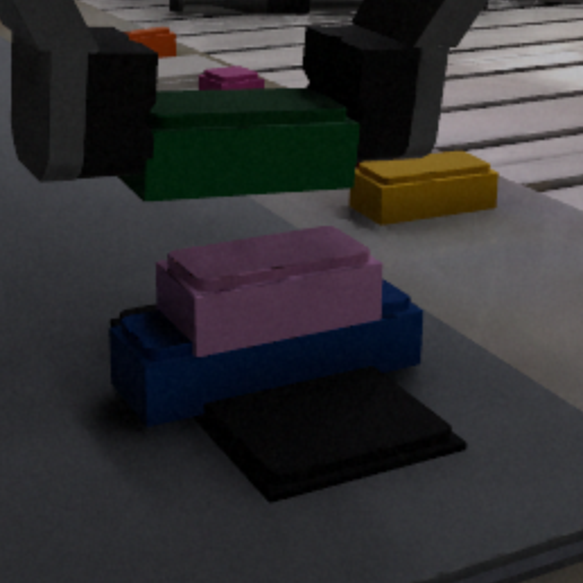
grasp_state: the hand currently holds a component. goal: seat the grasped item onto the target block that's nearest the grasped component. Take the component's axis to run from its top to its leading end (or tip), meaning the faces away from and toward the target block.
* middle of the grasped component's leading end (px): (231, 178)
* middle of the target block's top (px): (269, 250)
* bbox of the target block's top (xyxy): [163, 223, 375, 281]
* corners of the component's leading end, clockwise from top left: (108, 168), (306, 158), (354, 188), (144, 202)
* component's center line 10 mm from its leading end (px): (235, 111)
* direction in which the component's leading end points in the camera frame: [-0.08, 0.94, 0.32]
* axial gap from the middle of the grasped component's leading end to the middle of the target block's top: 14 mm
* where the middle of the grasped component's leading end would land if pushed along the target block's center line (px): (231, 269)
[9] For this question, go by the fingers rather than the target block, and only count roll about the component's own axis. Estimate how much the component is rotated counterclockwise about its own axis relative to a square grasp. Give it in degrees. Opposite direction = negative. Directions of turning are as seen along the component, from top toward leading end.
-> -2
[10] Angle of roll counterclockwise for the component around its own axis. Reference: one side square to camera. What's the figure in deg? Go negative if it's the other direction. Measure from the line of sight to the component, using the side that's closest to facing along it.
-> 24
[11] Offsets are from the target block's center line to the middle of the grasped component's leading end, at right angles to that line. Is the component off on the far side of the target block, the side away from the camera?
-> No
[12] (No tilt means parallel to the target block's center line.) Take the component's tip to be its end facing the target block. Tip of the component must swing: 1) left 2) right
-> 2
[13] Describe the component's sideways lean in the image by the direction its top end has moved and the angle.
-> Right, 4°
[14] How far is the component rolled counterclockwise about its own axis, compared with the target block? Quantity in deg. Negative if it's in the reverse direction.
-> -2
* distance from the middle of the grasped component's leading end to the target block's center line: 10 mm
